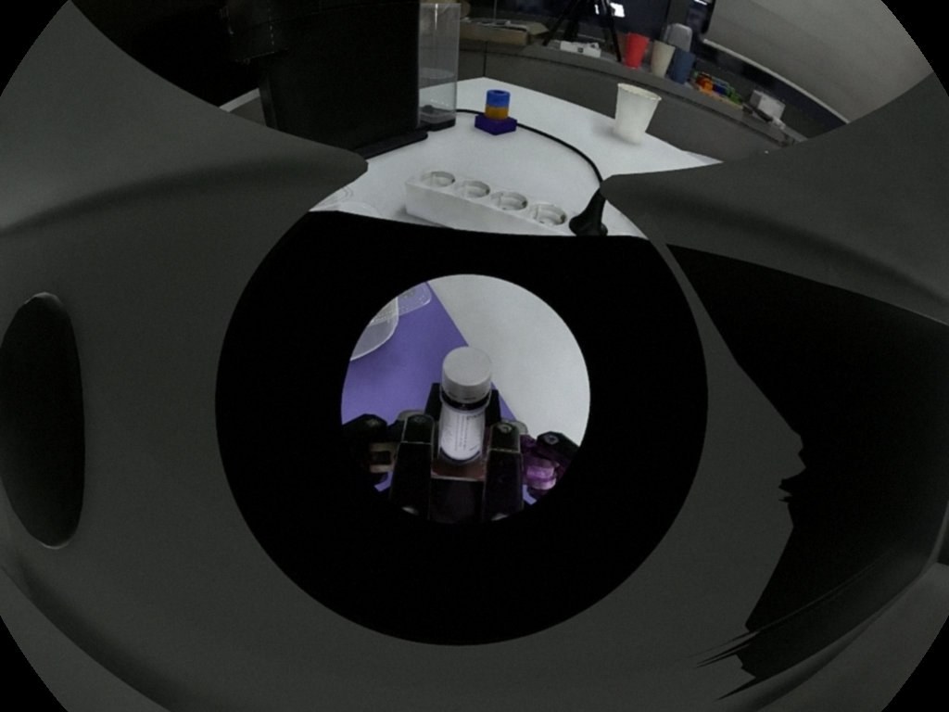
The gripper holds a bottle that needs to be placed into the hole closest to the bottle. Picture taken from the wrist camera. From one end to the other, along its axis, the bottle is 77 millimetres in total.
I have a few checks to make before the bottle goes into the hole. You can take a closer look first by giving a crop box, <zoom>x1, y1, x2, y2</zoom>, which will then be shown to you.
<zoom>380, 350, 520, 490</zoom>
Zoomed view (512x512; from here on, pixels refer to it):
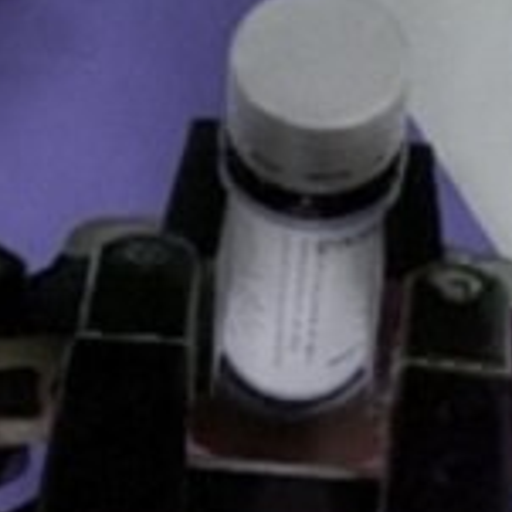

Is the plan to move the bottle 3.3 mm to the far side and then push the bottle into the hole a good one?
No. Tilt the bottle's rear end 4° to the near side, pivoting on its bottom. Then make that move, and slide it straight in.

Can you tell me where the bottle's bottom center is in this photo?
(294, 342)

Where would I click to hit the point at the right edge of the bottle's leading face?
(366, 349)

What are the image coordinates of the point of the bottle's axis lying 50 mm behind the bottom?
(310, 178)

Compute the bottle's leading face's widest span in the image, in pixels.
144 px

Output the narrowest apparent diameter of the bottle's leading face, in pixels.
128 px

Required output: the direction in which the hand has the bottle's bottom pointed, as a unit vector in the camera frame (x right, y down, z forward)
[-0.07, 0.63, 0.77]

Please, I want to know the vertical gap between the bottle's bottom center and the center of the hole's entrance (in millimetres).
2.5 mm

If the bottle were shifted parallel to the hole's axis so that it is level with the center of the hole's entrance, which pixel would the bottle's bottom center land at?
(294, 348)

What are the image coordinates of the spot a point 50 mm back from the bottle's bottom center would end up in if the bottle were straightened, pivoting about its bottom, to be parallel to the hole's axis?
(307, 200)
